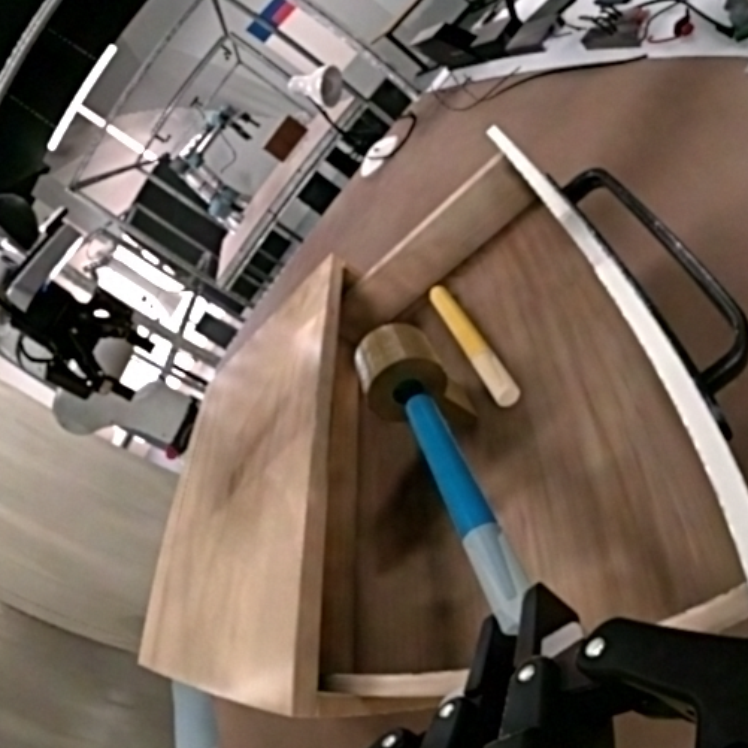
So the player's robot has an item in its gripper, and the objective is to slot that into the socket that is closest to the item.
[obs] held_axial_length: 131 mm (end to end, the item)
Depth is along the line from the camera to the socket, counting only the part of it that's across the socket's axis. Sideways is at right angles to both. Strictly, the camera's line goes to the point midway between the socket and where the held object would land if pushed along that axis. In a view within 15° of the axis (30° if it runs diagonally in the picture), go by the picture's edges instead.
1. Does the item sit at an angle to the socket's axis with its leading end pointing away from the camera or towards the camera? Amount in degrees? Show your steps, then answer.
Leading end at [418, 403]
50 mm back along its center line: [447, 465]
If it were straight, that would be at [449, 474]
The difference has a component of 7.6 px towards the camera
At about 1.28 px/mm, that's 7.6 / 1.28 = 5.9 mm
Its tail end leans asin(5.9 / 50) = 7° that way, so its leading end points away from the camera
Answer: 7 degrees away
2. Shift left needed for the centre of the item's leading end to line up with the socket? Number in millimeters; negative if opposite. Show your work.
Leading end at [418, 403], socket at [408, 391]
Gap along the axis ≈ 11.2 mm
Pushed straight in, it lands at [412, 390]
Its miss has a component of 4.4 px right
Scale that way ≈ 1.83 px/mm
Offset = 4.4 / 1.83 = 2.4 mm
Answer: 2.4
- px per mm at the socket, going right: 1.8
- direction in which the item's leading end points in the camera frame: [-0.15, -0.33, 0.93]
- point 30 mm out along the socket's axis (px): [423, 429]
